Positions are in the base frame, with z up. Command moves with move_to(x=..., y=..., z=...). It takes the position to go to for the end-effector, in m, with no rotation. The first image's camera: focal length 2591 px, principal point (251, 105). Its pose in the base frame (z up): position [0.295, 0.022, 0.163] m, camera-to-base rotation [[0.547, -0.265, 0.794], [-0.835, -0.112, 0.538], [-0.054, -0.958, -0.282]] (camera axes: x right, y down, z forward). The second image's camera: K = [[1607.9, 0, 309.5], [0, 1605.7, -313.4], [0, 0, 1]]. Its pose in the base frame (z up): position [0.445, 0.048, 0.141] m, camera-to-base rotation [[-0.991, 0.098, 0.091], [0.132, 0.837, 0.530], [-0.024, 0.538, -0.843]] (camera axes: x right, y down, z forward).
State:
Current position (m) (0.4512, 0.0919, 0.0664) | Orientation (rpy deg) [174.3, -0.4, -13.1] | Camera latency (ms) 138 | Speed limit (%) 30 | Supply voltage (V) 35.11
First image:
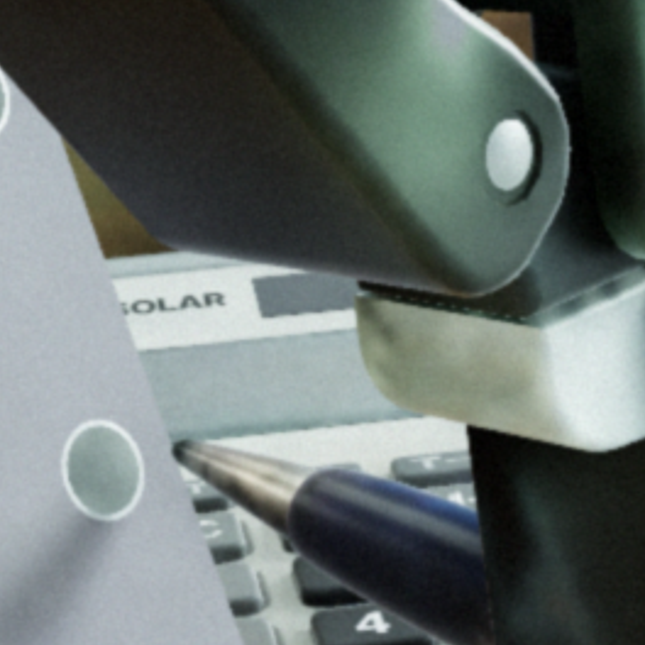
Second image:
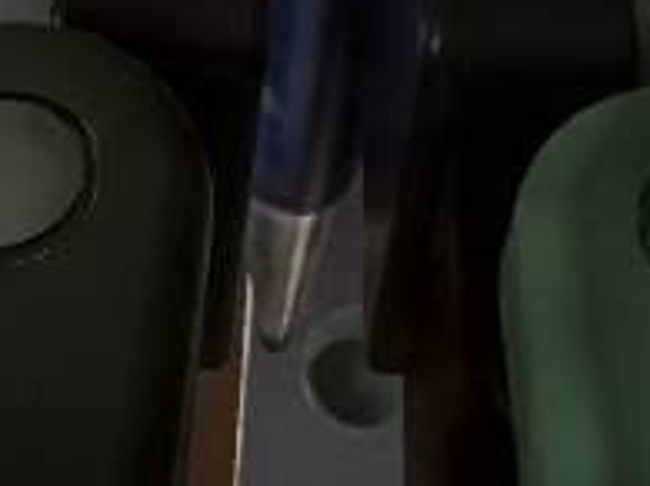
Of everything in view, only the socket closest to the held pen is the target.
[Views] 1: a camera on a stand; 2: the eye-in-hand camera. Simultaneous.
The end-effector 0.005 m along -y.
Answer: move_to(x=0.4512, y=0.0869, z=0.0664)
